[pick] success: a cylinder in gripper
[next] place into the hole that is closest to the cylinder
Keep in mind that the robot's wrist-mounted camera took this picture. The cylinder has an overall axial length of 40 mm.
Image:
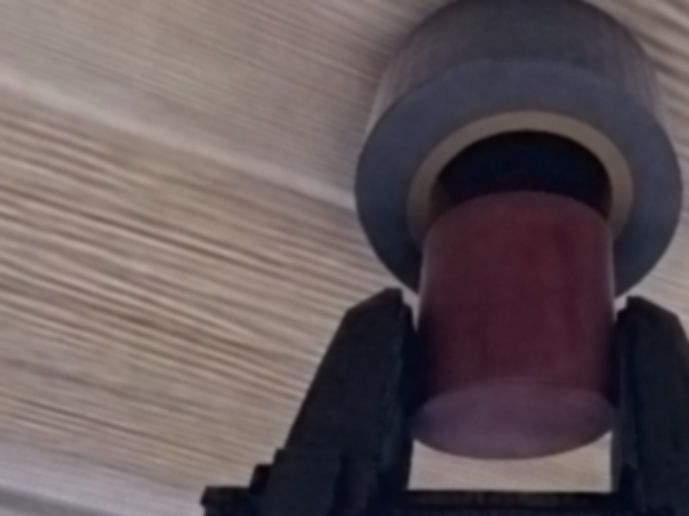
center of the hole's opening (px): (518, 209)
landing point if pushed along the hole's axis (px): (517, 222)
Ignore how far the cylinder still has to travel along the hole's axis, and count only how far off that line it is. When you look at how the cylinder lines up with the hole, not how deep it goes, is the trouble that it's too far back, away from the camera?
Yes
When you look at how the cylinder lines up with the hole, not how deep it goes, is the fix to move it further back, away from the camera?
No
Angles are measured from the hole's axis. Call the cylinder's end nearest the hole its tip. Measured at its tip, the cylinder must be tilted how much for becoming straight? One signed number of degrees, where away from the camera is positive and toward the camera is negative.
+17°
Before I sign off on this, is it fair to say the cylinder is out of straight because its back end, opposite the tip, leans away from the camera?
Yes
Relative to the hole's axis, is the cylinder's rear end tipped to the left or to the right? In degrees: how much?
0°
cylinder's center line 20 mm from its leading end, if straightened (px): (514, 311)
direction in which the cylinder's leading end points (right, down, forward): [0.02, -0.85, 0.53]
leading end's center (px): (516, 246)
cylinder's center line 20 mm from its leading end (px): (514, 329)
